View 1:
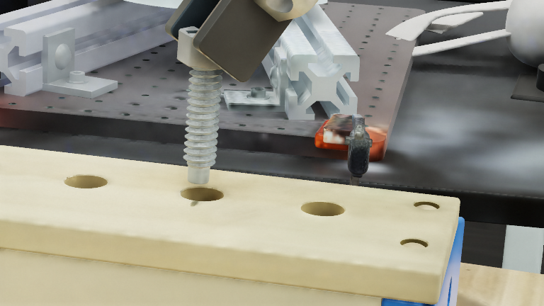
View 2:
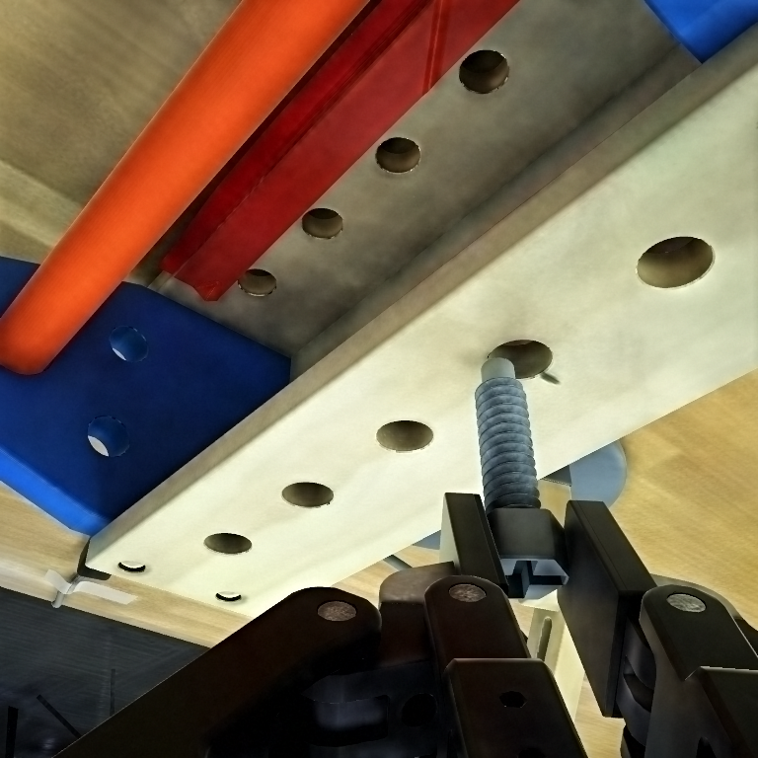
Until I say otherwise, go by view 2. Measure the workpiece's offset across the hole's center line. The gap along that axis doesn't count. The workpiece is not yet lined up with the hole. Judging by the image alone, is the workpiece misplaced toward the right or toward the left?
Toward the left
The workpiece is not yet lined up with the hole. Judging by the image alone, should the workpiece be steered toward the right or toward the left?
Toward the right
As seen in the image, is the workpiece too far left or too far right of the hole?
Too far left
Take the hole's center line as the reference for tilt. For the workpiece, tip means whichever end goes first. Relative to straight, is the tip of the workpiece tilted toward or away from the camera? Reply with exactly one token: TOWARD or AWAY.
AWAY
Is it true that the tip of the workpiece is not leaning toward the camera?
Yes
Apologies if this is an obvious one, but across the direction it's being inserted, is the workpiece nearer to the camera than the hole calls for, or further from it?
nearer
